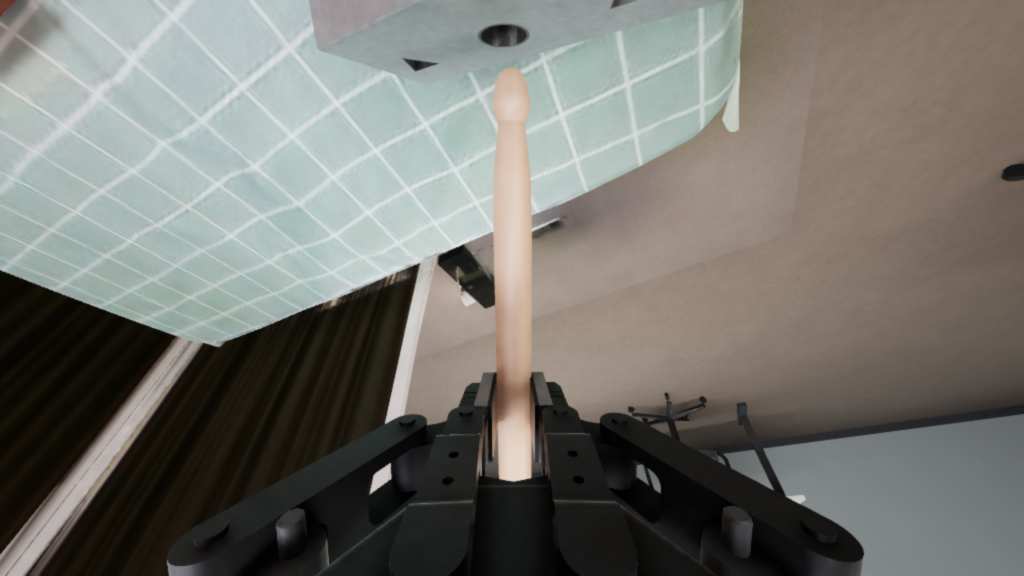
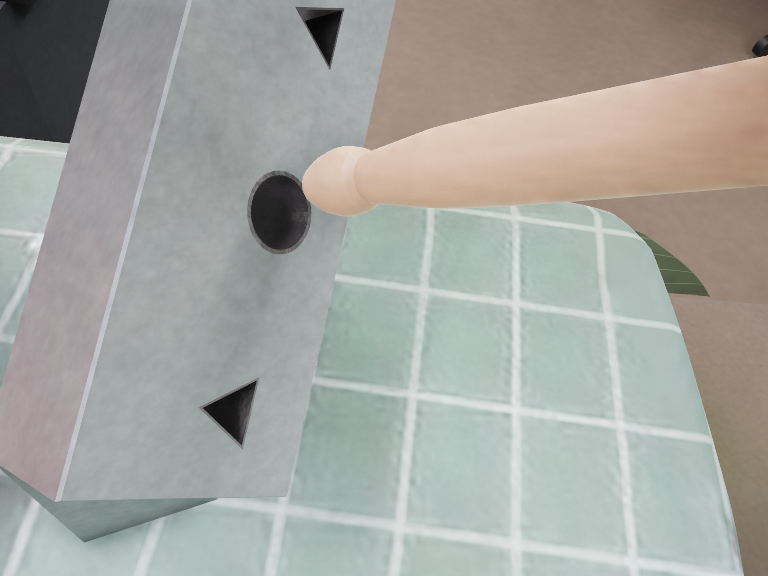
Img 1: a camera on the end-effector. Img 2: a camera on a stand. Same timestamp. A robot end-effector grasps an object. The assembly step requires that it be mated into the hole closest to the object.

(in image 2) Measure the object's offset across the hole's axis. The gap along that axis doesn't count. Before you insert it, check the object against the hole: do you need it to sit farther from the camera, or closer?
Farther
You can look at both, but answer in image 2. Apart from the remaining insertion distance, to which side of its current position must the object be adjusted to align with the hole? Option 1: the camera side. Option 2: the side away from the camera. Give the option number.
2
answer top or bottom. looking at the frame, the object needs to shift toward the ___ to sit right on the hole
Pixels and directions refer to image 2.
bottom
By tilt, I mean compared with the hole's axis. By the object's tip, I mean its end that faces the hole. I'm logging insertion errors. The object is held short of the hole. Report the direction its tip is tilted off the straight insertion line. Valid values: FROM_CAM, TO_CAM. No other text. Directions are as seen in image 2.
FROM_CAM
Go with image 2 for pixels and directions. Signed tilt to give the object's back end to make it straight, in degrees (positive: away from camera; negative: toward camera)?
+4°
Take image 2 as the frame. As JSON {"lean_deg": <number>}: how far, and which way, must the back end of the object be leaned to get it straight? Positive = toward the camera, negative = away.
{"lean_deg": -4}
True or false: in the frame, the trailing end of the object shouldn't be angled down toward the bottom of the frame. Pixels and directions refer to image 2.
False
